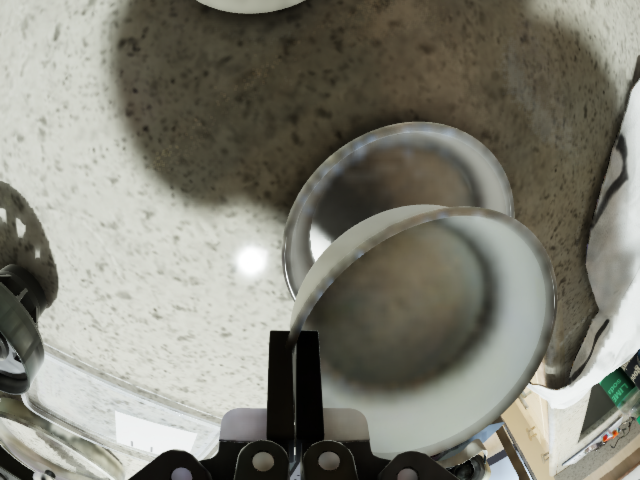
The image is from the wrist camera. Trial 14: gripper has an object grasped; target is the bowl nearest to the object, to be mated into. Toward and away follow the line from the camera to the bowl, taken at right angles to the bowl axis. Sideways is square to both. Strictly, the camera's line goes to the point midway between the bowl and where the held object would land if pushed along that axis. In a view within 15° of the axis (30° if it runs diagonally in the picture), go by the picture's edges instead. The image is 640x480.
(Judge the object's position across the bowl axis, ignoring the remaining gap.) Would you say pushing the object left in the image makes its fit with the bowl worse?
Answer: Yes
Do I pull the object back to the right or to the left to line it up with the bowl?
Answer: right
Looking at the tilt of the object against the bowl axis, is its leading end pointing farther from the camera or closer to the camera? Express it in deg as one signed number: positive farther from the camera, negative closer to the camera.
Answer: 10
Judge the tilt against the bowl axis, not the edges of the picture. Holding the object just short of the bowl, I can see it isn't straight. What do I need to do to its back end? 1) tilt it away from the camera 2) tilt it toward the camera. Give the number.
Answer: 1
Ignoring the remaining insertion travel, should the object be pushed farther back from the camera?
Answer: No.
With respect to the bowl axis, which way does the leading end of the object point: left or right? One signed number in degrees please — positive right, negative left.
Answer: -7
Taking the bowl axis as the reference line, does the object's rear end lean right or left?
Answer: Right
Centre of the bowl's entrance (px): [412, 253]
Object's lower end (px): [402, 313]
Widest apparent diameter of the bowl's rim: 237 px
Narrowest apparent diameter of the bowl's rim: 194 px
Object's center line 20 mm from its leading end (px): [419, 335]
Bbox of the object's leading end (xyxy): [303, 214, 485, 389]
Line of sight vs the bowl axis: 38°
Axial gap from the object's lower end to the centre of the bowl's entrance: 2.86 cm
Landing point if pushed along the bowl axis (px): [384, 278]
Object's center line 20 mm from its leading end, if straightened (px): [417, 343]
